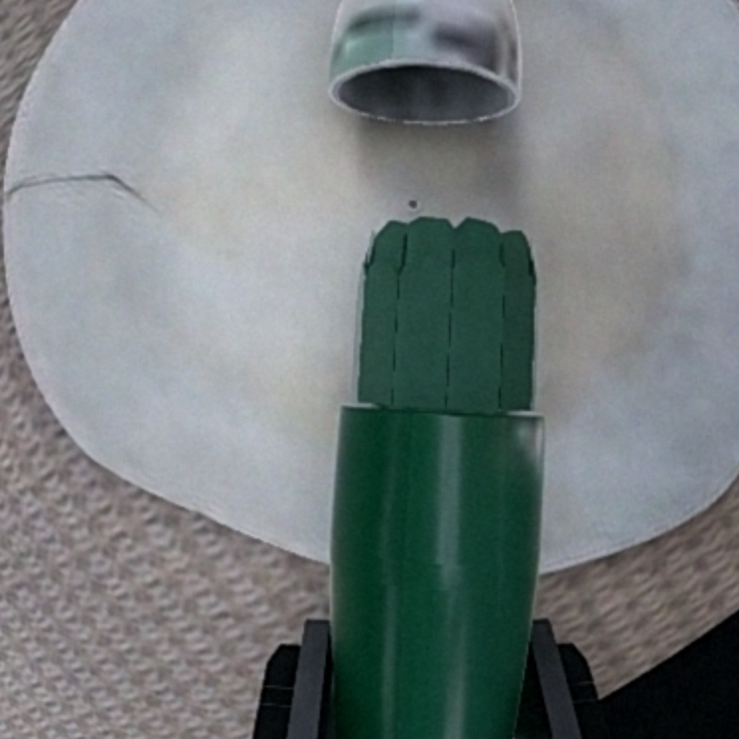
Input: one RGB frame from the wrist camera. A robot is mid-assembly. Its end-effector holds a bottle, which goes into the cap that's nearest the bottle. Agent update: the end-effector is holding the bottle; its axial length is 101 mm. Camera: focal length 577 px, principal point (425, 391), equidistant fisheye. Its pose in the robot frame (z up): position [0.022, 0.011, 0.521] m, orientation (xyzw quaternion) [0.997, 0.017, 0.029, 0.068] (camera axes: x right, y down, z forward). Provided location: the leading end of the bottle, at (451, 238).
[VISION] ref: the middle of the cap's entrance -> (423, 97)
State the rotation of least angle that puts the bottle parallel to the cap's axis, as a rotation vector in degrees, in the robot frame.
[10, 0, 1]
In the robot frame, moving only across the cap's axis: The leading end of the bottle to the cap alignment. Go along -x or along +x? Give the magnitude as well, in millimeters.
-x, 6 mm
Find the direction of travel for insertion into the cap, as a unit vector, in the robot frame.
[0.00, 1.00, 0.03]
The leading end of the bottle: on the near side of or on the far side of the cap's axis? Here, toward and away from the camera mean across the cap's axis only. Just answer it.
near side
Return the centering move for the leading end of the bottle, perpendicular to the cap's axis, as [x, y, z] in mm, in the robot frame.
[-5.9, 0.3, -7.3]
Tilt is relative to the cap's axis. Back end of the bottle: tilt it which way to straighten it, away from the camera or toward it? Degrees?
Away from the camera, 10°
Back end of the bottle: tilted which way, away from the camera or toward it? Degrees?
Toward the camera, 10°
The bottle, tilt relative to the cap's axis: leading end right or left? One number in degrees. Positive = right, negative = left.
+1
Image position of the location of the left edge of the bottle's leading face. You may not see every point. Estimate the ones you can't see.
(370, 235)
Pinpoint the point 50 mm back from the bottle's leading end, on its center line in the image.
(437, 511)
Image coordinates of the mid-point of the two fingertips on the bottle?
(427, 668)
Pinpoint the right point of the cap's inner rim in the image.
(509, 102)
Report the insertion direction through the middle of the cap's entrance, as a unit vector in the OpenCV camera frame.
[0.04, -0.99, -0.17]
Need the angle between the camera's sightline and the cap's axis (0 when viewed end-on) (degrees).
70 deg
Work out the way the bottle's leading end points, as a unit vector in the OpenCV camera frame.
[0.05, -1.00, 0.00]
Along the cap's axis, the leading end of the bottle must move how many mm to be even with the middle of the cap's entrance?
30 mm
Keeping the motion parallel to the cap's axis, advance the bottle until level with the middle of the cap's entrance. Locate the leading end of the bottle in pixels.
(457, 87)
